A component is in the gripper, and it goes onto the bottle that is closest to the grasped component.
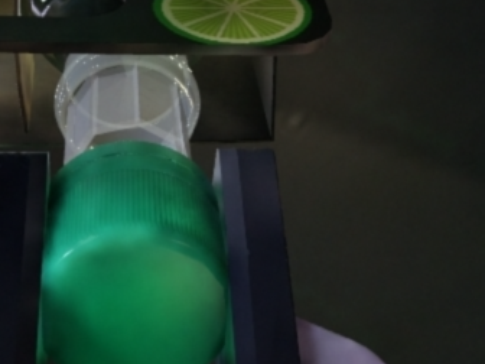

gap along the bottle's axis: 20.9 mm
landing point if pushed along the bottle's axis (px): x=127, y=132

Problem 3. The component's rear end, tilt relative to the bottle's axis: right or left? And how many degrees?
right, 1°

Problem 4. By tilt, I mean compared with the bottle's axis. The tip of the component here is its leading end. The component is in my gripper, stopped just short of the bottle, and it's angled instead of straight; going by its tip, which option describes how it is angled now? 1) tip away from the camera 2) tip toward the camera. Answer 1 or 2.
1
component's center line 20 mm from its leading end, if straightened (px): x=132, y=323
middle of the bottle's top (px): x=128, y=172
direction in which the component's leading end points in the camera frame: [-0.04, -0.39, 0.92]
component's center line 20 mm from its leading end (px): x=135, y=313

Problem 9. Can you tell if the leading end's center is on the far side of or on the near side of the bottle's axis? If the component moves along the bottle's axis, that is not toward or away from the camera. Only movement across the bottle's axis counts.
near side

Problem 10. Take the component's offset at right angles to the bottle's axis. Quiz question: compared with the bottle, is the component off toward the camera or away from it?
Toward it
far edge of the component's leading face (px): x=131, y=292
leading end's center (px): x=129, y=218
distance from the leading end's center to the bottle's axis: 7.7 mm
